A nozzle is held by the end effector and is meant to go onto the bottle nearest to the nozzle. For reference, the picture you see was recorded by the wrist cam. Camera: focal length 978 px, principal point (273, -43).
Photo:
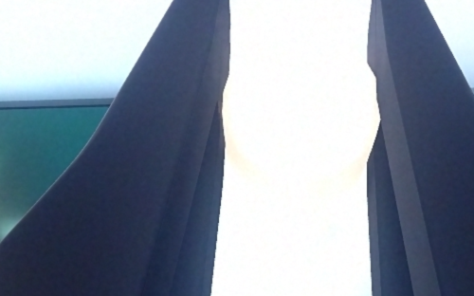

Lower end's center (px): (297, 141)
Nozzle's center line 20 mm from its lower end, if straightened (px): (296, 88)

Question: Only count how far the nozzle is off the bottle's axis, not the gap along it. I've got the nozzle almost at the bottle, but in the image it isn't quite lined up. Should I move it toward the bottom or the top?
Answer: top

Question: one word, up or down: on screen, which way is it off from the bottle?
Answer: down
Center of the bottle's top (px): (297, 185)

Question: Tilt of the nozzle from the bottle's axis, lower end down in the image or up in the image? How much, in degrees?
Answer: 2.5° up

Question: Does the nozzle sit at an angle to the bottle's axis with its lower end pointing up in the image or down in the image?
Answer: Up
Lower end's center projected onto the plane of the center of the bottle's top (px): (297, 209)
